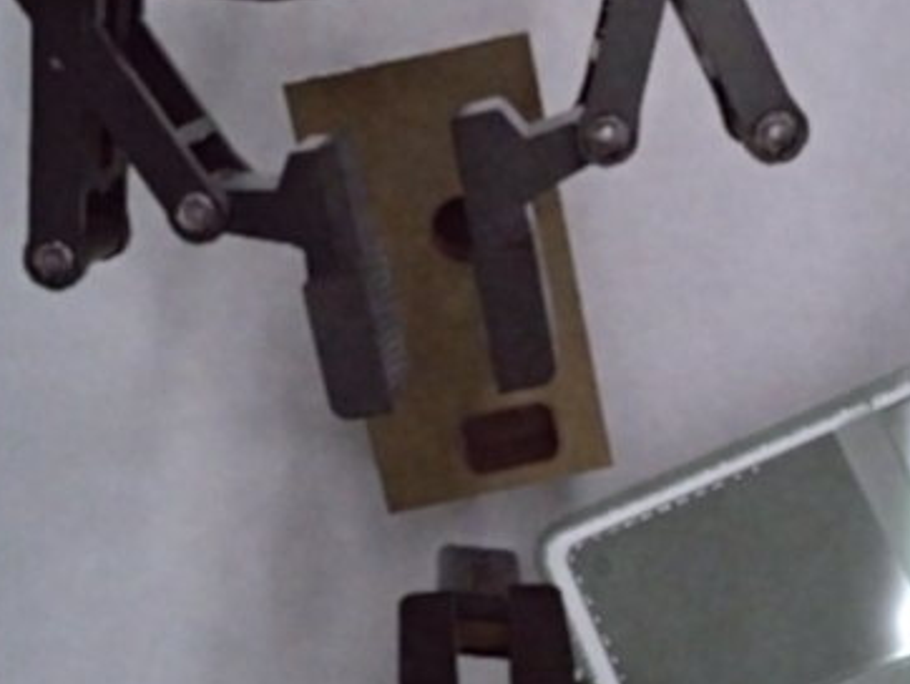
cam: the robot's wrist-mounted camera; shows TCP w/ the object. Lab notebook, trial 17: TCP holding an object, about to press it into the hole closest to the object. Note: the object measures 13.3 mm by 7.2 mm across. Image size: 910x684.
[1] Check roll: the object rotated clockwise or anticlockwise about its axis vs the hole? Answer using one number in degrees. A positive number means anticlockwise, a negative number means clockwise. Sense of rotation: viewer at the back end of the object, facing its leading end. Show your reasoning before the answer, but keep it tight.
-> Across its leading end, its midline runs from [434, 563] to [517, 570]
Matched to the hole, that would run from [435, 575] to [517, 558]
So it's rolled about 19° clockwise
So: -19

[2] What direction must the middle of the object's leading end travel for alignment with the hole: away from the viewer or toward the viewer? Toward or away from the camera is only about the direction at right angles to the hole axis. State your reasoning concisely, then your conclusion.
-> Leading end at [476, 566], hole at [510, 438]
Gap along the axis ≈ 33.2 mm
Pushed straight in, it lands at [469, 488]
Its miss has a component of 43.5 px away from the viewer
Scale that way ≈ 5.08 px/mm
Offset = 43.5 / 5.08 = 8.6 mm
So: toward

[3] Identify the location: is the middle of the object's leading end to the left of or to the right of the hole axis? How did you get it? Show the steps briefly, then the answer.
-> Leading end at [476, 566], hole at [510, 438]
Gap along the axis ≈ 33.2 mm
Pushed straight in, it lands at [469, 488]
Its miss has a component of 47.2 px to the left
Scale that way ≈ 5.4 px/mm
Offset = 47.2 / 5.4 = 8.7 mm
So: left

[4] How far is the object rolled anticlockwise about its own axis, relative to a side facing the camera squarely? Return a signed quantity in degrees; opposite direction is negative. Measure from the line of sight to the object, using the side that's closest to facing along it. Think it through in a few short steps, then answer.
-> Across its leading end, its midline runs from [434, 563] to [517, 570]
Square to the camera, that would run from [434, 571] to [517, 562]
So it's rolled about 12° clockwise
So: -12

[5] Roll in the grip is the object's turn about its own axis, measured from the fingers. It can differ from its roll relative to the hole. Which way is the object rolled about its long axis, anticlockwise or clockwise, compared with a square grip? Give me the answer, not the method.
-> clockwise
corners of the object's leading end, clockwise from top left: [437, 542], [520, 550], [514, 591], [432, 583]
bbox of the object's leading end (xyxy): [432, 542, 520, 591]
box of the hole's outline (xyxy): [456, 399, 562, 477]
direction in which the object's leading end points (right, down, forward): [-0.05, -0.26, 0.96]
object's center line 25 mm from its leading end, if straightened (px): [483, 646]
